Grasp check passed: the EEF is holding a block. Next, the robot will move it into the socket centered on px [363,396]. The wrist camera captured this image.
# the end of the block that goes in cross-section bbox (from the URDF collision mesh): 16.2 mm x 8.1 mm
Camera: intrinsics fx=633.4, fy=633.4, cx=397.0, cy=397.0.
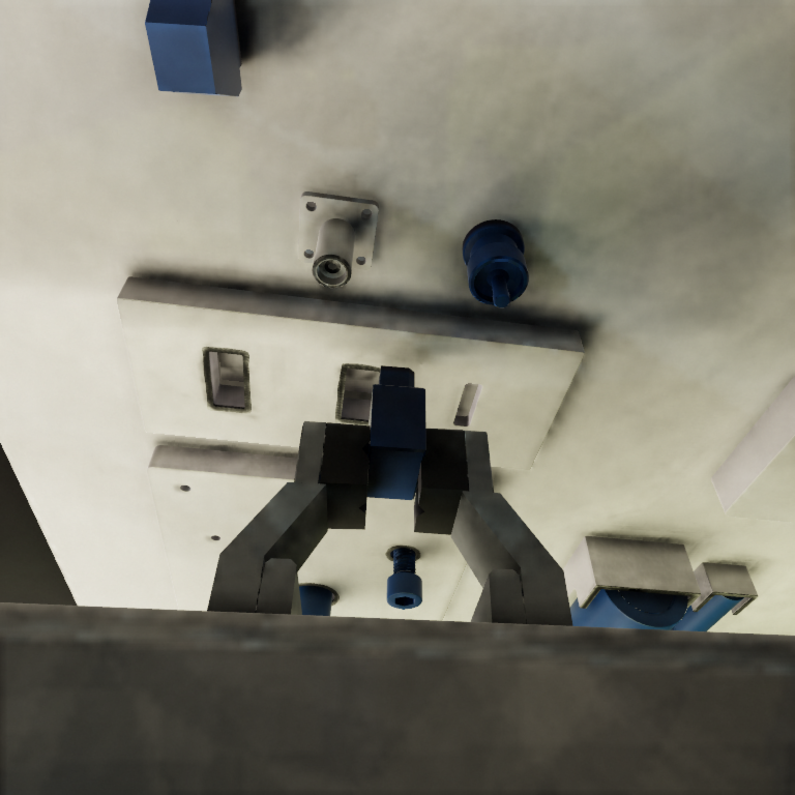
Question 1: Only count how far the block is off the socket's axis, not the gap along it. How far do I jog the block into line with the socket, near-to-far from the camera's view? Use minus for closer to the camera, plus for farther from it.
+15.9 mm
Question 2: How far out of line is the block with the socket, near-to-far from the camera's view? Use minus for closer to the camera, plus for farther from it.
-15.9 mm
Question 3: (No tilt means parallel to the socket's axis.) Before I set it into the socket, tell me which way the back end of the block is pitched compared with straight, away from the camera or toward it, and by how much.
Away from the camera by 6°
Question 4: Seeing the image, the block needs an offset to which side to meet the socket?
The left
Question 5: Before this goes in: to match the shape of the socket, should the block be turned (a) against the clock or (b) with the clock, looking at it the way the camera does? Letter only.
b
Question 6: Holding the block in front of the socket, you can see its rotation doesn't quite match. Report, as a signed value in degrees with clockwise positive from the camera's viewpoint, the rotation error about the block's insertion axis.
-2 degrees
